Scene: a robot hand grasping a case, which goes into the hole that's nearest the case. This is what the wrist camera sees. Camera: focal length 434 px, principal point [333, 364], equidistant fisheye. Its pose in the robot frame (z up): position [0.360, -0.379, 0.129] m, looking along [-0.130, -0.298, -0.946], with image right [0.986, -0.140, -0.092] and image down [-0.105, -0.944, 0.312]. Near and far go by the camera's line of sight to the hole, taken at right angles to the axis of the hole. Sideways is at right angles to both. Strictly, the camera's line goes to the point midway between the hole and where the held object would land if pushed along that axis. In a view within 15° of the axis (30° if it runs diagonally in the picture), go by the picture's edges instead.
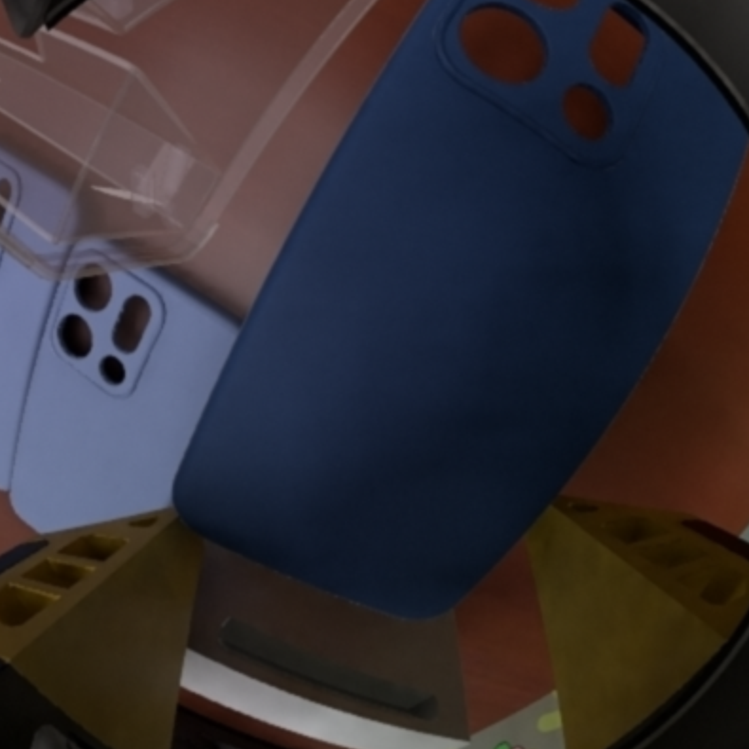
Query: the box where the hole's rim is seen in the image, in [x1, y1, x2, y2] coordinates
[218, 617, 437, 719]

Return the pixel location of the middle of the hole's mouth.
[339, 679]

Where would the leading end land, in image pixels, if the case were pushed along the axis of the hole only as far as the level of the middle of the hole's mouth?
[254, 626]

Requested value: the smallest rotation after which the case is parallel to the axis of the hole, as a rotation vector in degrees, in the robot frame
[1, -1, -3]

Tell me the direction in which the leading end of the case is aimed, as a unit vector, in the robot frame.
[-0.59, -0.80, 0.03]

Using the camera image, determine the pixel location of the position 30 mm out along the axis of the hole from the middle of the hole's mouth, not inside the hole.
[403, 632]

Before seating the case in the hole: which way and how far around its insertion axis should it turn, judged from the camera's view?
clockwise 2°

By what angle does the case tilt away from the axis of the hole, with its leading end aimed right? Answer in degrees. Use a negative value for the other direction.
+4

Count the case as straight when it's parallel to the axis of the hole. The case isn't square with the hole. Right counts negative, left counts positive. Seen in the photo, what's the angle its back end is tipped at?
4°

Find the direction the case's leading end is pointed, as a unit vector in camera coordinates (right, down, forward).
[-0.48, 0.83, 0.29]

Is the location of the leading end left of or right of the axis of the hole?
left

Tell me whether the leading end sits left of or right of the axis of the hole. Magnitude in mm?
left, 27 mm

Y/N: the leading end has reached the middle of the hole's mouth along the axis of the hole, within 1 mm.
no

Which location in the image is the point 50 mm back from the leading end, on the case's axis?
[423, 407]

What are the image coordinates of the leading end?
[305, 573]
